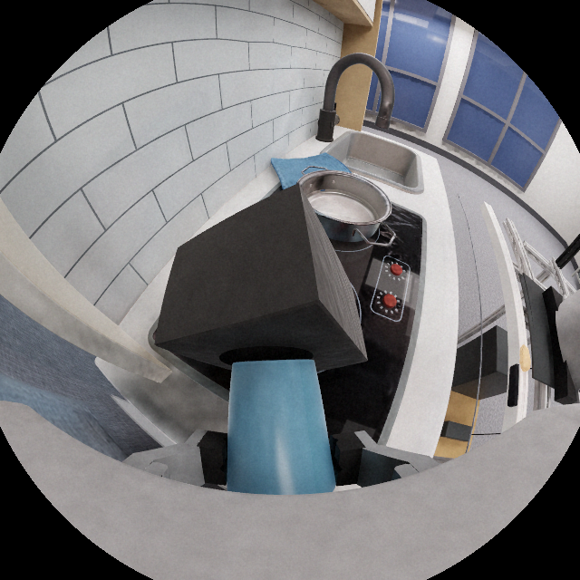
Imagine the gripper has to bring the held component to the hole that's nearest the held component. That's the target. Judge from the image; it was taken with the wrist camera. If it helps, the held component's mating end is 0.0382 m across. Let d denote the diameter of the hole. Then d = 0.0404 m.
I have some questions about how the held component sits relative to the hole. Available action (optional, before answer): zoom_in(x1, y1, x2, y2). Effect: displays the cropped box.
zoom_in(130, 320, 380, 570)
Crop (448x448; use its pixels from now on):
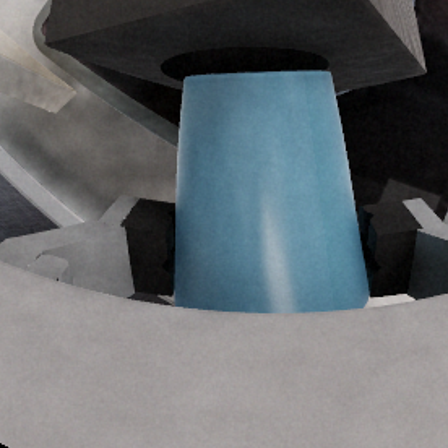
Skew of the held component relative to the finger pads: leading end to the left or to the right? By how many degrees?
Left, 4°
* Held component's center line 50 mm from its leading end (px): [271, 287]
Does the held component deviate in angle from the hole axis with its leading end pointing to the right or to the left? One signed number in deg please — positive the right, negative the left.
0
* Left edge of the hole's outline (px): [162, 71]
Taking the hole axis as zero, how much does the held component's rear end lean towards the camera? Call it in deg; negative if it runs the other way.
-10
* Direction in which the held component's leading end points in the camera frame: [-0.06, -0.93, 0.37]
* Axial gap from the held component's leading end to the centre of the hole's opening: 3.4 mm
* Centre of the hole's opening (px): [244, 71]
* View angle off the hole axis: 76°
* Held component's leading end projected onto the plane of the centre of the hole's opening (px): [256, 61]
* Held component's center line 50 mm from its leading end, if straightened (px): [271, 302]
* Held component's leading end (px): [257, 76]
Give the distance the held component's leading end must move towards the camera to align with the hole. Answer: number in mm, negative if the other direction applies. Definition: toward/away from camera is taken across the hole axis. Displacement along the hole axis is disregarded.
-8.9
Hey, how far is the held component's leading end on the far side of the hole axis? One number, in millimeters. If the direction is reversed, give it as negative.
-8.9
